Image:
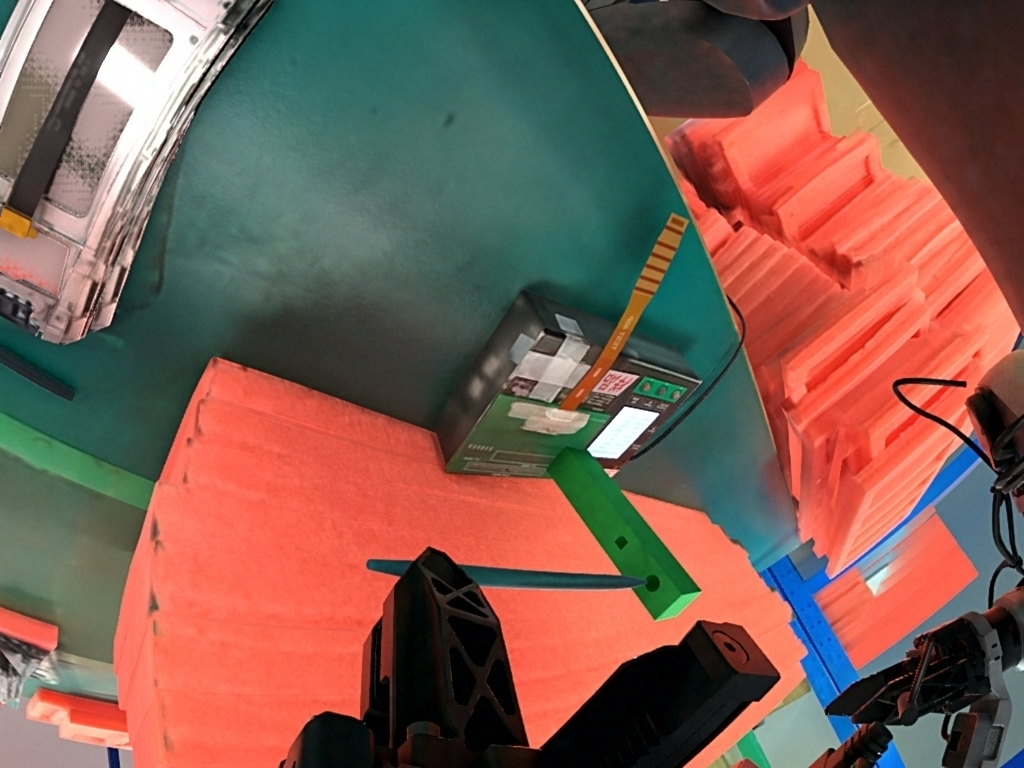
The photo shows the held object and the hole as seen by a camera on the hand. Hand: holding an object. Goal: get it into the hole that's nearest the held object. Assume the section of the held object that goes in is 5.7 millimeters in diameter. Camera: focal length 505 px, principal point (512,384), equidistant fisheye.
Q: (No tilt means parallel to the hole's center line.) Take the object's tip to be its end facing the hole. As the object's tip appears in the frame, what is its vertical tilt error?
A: Tip tilted down

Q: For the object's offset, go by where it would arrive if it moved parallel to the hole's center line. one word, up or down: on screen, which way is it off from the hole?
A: up

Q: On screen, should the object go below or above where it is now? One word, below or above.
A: below

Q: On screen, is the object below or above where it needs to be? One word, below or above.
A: above
